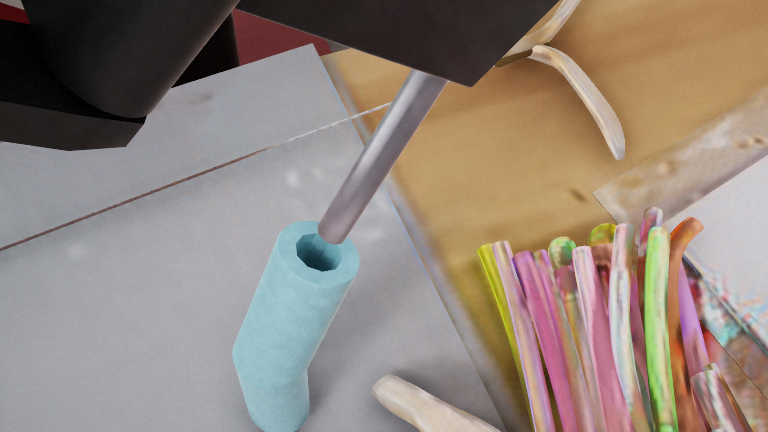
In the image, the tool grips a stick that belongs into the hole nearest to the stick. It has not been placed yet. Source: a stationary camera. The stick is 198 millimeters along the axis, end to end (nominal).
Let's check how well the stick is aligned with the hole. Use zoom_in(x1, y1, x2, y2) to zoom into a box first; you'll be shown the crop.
zoom_in(200, 100, 440, 340)
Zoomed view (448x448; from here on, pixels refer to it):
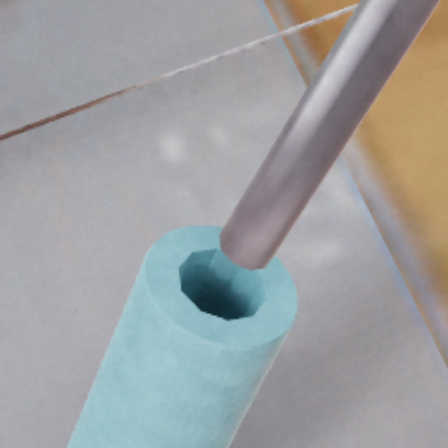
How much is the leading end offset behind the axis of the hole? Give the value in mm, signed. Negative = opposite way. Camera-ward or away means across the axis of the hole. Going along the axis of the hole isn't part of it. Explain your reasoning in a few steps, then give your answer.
Leading end at (245, 247), hole at (222, 283)
Gap along the axis ≈ 11.1 mm
Pushed straight in, it lands at (217, 307)
Its miss has a component of 23.3 px toward the viewer
Scale that way ≈ 5.68 px/mm
Offset = 23.3 / 5.68 = 4.1 mm
Final answer: -4.1
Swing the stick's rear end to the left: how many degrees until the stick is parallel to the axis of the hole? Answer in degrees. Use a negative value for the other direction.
+5
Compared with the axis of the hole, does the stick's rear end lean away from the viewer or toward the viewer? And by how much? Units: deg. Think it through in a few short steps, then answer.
Leading end at (245, 247)
30 mm back along its center line: (352, 76)
If it were straight, that would be at (333, 60)
The difference has a component of 5.7 px toward the viewer
At about 5.46 px/mm, that's 5.7 / 5.46 = 1.0 mm
Its rear end leans asin(1.0 / 30) = 2° that way, so its leading end points away from the viewer
Final answer: 2° toward
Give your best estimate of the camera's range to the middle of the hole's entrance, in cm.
19.8 cm
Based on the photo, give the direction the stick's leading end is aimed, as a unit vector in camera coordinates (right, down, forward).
[-0.42, 0.62, 0.67]
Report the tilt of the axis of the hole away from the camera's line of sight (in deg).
46
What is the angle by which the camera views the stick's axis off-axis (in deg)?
45
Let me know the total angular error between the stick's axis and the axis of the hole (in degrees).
5
